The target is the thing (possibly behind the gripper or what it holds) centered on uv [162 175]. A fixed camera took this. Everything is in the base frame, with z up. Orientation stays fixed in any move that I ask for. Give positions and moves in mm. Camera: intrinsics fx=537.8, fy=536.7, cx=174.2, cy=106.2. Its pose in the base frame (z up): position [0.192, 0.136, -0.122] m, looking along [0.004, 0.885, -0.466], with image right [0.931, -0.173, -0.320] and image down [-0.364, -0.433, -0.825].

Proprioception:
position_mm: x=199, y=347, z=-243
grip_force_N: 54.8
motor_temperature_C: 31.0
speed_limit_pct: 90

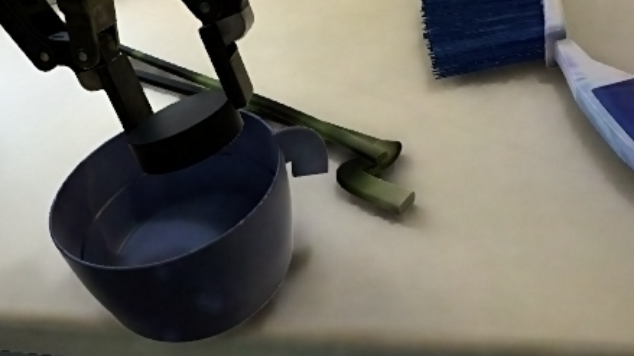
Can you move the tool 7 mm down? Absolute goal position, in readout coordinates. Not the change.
x=199, y=347, z=-250

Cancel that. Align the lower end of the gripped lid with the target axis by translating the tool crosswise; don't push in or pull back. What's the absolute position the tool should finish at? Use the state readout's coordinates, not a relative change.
x=182, y=343, z=-243
